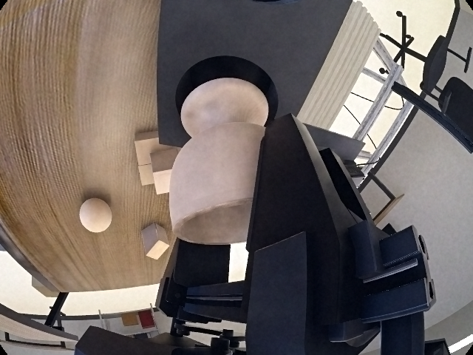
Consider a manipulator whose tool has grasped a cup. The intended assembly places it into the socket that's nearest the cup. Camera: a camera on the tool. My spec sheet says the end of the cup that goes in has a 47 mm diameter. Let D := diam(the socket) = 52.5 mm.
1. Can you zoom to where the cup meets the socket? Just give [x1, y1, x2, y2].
[70, 0, 360, 290]
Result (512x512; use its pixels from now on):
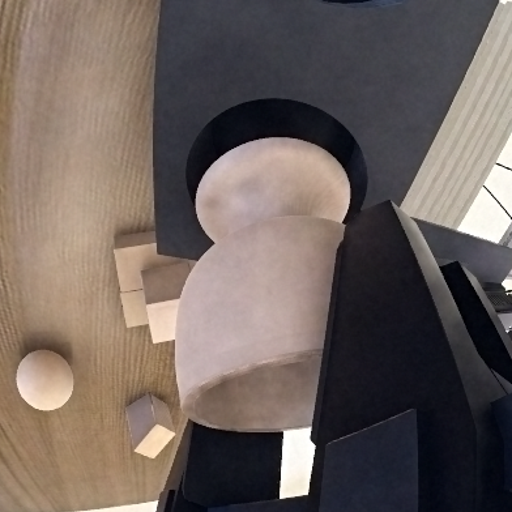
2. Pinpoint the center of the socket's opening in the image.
[275, 185]
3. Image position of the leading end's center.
[273, 200]
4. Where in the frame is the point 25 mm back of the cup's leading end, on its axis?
[284, 270]
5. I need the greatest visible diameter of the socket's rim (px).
182
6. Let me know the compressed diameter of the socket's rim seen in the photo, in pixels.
153
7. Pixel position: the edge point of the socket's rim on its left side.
[185, 175]
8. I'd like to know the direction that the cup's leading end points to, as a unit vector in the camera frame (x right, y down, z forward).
[-0.14, -0.85, 0.51]
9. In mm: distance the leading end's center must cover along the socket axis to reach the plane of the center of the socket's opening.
4.5 mm
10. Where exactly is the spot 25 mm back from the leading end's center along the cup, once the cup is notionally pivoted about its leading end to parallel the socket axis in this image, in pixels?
[264, 262]
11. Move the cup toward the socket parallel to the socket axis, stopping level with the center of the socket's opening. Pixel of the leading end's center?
[274, 192]
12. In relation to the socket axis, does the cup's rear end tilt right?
yes
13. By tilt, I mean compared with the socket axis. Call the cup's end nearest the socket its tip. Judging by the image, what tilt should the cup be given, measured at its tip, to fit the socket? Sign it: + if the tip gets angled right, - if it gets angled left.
11°
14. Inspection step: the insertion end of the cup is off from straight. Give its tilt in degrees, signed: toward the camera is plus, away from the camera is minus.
5°
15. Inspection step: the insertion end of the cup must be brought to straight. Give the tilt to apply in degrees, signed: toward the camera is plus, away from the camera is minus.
-5°
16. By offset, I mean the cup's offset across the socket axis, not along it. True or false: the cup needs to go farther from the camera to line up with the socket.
False
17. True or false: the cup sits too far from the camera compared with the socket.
True
